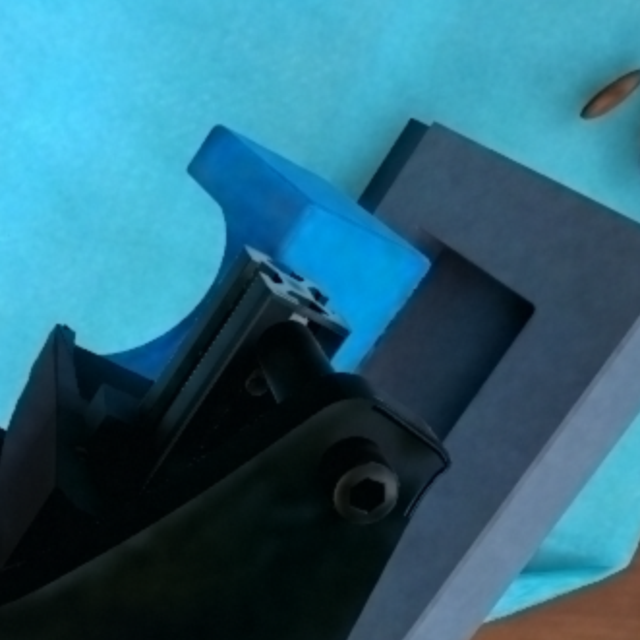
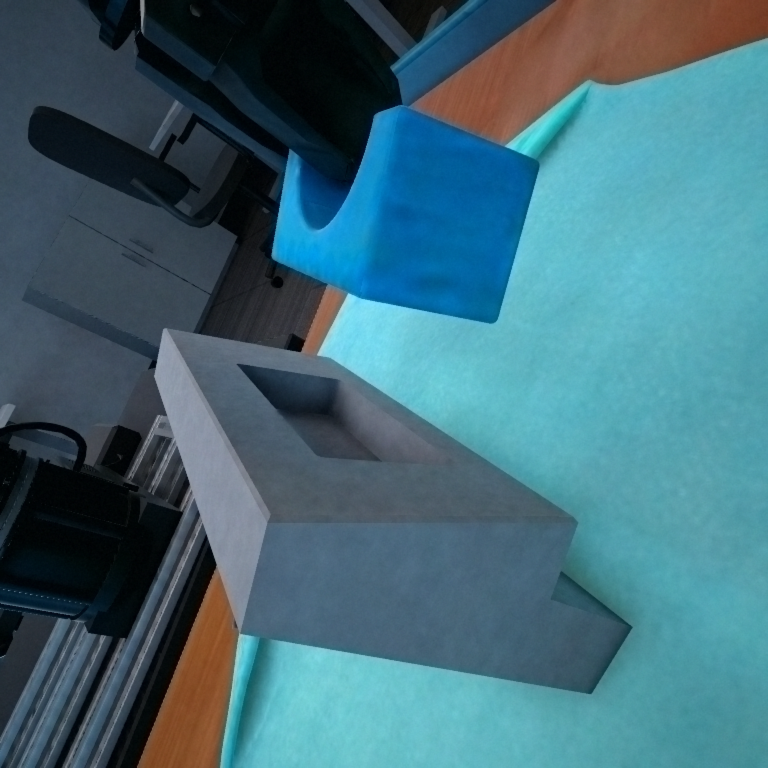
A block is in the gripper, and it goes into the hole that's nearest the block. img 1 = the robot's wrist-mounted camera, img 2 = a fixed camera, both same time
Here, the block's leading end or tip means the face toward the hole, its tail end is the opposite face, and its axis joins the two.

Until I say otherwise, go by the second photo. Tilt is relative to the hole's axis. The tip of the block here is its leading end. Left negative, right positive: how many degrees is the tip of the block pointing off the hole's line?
2°
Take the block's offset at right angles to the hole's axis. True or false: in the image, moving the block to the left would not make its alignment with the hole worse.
True
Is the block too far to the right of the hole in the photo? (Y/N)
Y
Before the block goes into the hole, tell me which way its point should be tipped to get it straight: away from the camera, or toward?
Toward
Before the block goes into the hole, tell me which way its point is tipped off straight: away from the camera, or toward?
Away
